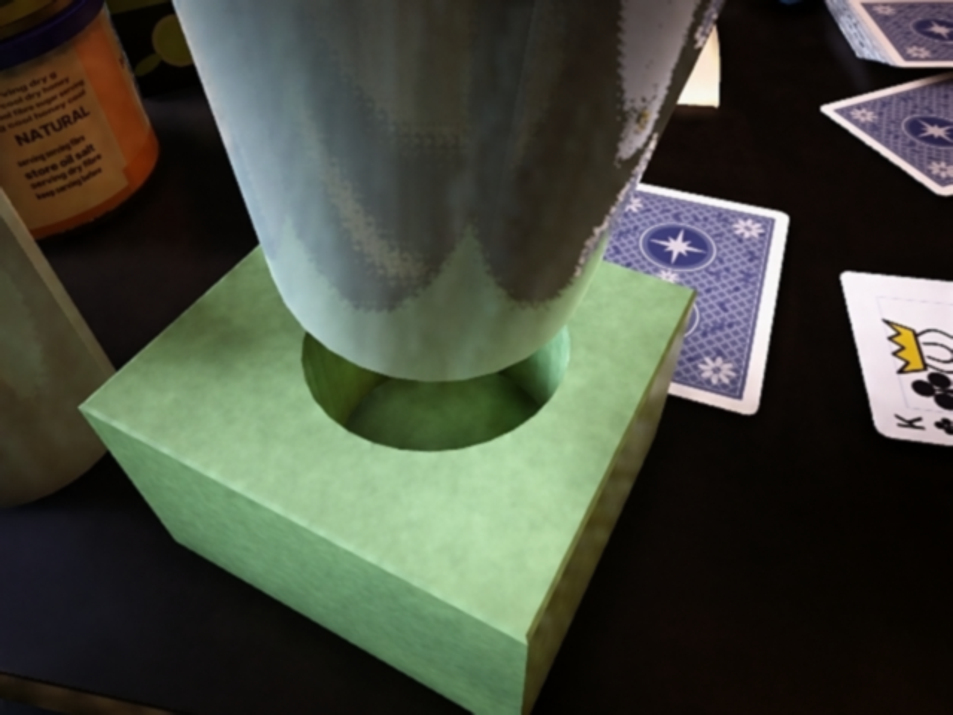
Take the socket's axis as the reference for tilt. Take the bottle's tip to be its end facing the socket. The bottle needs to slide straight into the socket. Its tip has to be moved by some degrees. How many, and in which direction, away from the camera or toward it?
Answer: 19 degrees, toward the camera.

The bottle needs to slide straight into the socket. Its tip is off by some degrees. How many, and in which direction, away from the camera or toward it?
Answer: 19 degrees, away from the camera.

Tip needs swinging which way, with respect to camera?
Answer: Toward the camera.

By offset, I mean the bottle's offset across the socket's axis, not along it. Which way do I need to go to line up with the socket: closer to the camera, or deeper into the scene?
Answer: Deeper into the scene.

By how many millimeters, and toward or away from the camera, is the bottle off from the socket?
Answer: 6.3 mm toward the camera.

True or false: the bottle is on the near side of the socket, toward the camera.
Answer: True

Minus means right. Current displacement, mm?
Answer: -1.3 mm

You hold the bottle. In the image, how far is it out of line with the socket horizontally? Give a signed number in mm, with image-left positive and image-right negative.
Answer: -1.3 mm

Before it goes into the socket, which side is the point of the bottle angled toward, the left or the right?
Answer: It's angled toward the left.

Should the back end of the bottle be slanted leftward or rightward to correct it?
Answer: It should be slanted leftward.
